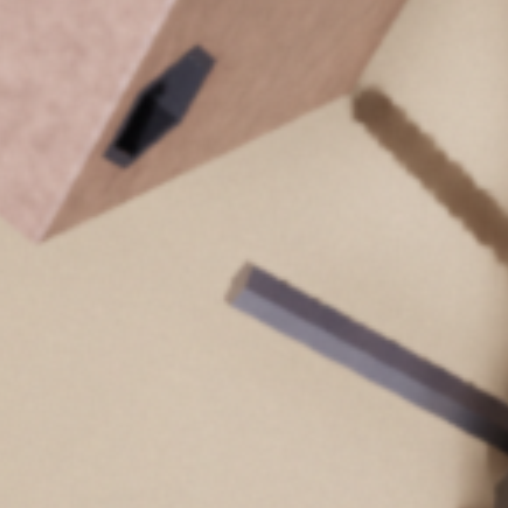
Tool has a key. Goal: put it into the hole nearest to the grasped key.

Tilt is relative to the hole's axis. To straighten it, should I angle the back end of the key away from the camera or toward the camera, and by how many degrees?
Toward the camera, 30 degrees
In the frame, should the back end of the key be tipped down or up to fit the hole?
down
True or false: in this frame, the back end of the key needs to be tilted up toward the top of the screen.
False
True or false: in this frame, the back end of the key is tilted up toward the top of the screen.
True
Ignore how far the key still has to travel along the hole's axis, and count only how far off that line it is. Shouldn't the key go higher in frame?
Yes
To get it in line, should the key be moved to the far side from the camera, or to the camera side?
To the camera side, 12.5 mm.
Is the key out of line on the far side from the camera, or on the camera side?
On the far side from the camera, 12.5 mm.
